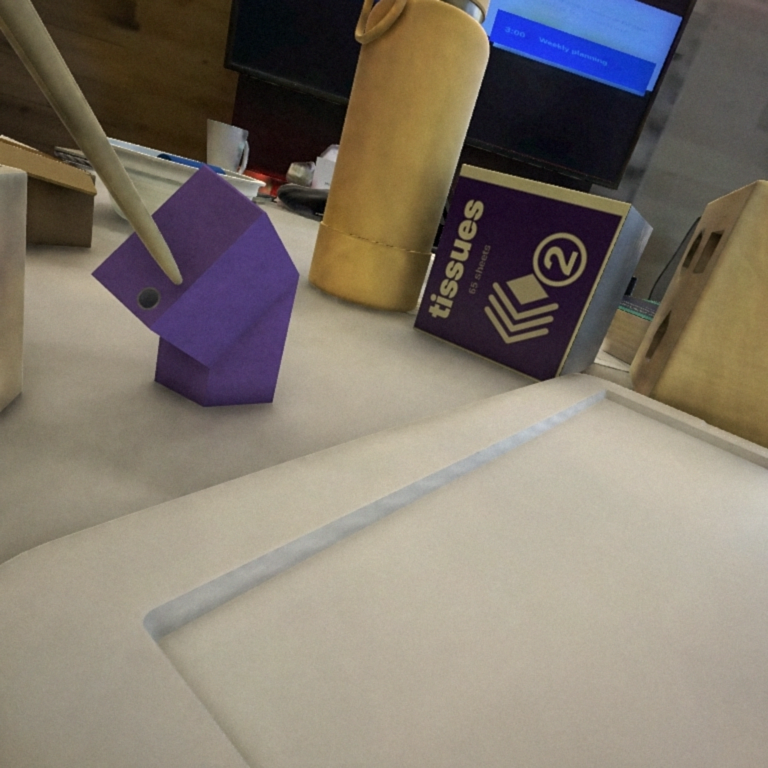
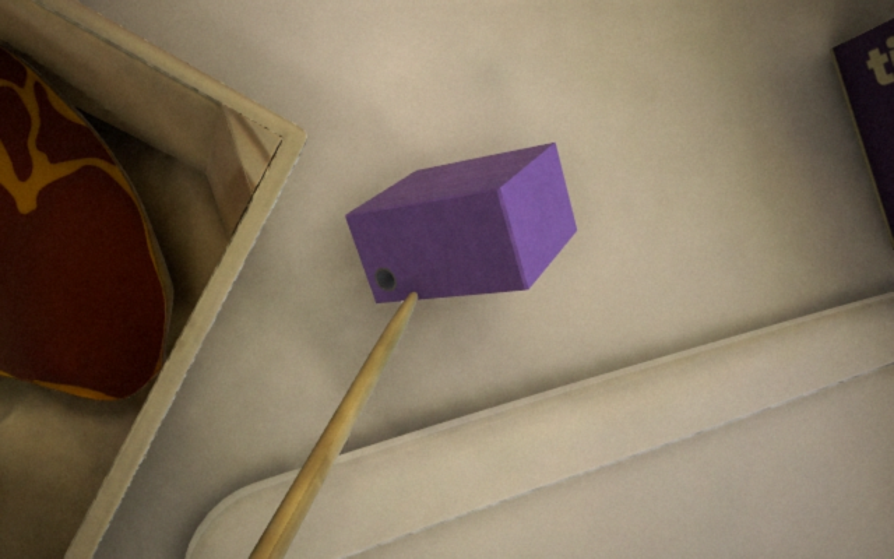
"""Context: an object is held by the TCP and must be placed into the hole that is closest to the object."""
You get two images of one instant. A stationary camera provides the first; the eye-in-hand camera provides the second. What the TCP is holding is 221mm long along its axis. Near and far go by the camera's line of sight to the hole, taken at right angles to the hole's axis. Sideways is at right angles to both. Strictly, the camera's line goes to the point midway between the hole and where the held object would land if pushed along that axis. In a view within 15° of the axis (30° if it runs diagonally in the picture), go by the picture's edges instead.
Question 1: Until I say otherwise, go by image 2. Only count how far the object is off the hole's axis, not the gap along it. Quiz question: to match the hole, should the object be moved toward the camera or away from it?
Away from it
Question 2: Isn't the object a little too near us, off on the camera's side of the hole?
Yes
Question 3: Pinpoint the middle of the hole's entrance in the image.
(385, 279)
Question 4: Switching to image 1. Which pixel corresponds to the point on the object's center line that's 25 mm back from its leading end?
(146, 229)
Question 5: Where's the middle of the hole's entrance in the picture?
(148, 298)
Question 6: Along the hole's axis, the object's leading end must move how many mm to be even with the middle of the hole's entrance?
2 mm
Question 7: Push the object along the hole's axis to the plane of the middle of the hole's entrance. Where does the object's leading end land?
(181, 284)
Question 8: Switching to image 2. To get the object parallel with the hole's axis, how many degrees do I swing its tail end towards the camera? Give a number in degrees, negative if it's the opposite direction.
-3
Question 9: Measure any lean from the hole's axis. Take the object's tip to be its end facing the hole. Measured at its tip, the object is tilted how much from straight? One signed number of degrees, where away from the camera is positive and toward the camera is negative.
+3°
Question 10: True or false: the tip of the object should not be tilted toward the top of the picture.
True
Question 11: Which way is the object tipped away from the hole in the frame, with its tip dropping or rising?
rising
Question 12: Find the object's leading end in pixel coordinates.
(414, 294)
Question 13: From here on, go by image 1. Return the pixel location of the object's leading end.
(178, 281)
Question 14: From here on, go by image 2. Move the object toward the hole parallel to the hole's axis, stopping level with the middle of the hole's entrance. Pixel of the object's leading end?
(418, 291)
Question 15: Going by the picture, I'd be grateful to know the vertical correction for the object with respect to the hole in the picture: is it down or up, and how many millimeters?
Up, 8 mm
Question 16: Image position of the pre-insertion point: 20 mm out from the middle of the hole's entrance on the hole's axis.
(341, 315)
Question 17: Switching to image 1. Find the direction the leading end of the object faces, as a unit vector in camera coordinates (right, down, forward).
[-0.13, 0.24, 0.96]
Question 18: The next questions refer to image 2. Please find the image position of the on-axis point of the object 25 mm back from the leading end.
(379, 357)
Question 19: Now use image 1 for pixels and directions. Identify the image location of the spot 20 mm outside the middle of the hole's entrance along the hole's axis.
(101, 262)
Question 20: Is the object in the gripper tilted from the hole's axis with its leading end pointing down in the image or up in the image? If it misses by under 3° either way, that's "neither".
down
